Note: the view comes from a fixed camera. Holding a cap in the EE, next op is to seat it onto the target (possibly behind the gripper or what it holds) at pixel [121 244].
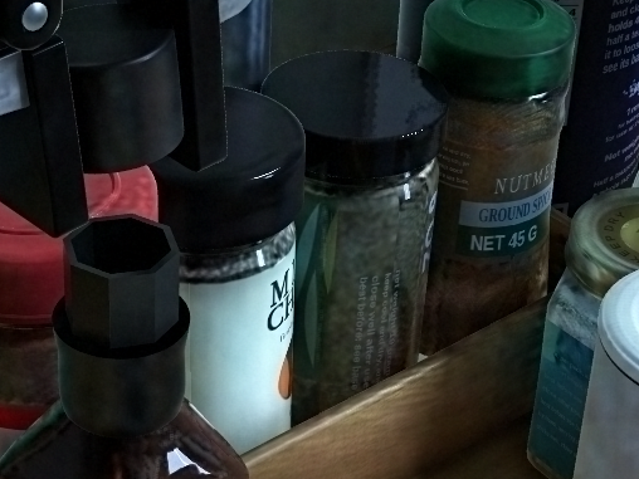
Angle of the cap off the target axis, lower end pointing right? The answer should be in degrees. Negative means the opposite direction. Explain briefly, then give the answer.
Lower end at [111, 138]
20 mm back along its center line: [95, 35]
If it were straight, that would be at [109, 37]
The difference has a component of 14.4 px left
At about 5.89 px/mm, that's 14.4 / 5.89 = 2.4 mm
Its back end leans asin(2.4 / 20) = 7° that way, so its lower end points right
Answer: +7

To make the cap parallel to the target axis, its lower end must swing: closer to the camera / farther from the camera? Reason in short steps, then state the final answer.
Lower end at [111, 138]
20 mm back along its center line: [95, 35]
If it were straight, that would be at [109, 37]
The difference has a component of 3.1 px farther from the camera
At about 2.73 px/mm, that's 3.1 / 2.73 = 1.1 mm
Its back end leans asin(1.1 / 20) = 3° that way, so its lower end points closer to the camera
Answer: Farther
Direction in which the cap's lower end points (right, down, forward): [0.07, 0.85, 0.52]
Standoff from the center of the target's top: 22.1 mm
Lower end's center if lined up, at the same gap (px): [119, 141]
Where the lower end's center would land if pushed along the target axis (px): [113, 241]
